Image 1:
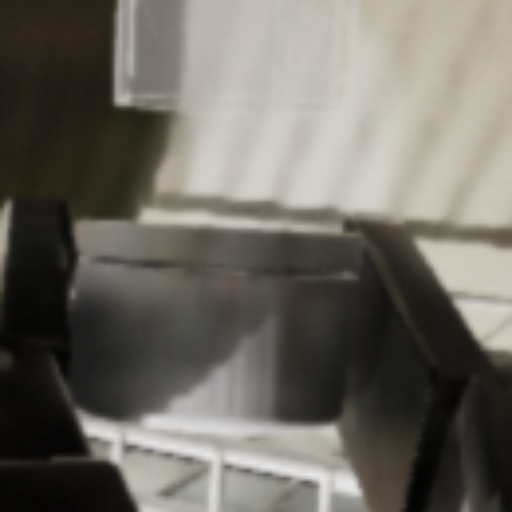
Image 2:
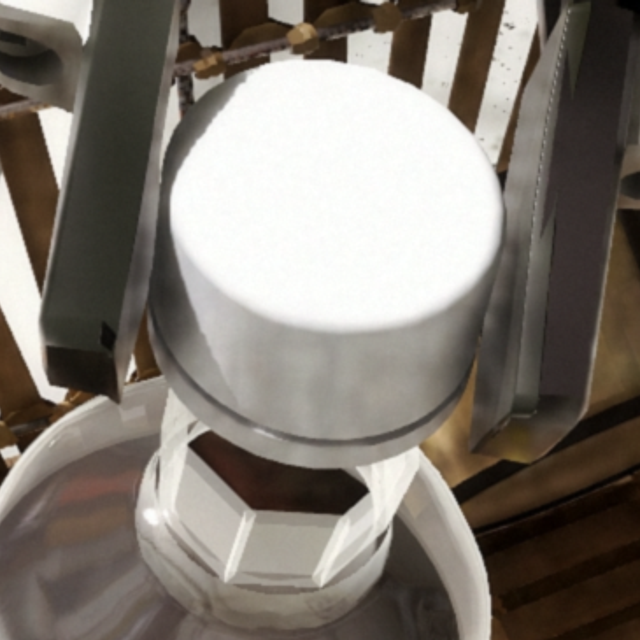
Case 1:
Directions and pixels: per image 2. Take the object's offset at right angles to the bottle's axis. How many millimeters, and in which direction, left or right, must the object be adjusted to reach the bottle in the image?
1 mm, right
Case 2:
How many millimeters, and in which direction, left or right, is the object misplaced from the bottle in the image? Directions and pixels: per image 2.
1 mm, left
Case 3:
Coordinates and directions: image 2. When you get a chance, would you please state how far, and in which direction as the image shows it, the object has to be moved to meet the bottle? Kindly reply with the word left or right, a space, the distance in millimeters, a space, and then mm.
right 1 mm
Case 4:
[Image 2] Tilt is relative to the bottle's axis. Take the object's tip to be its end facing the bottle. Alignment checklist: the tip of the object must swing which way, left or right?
left
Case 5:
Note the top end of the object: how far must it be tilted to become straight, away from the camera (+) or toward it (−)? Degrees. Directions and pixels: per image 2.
-8°
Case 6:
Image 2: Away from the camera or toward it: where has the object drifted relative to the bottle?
Away from it
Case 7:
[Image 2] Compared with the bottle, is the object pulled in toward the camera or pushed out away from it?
Pushed out
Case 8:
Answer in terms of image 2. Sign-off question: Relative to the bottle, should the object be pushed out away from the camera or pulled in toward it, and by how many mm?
In toward the camera, 2 mm
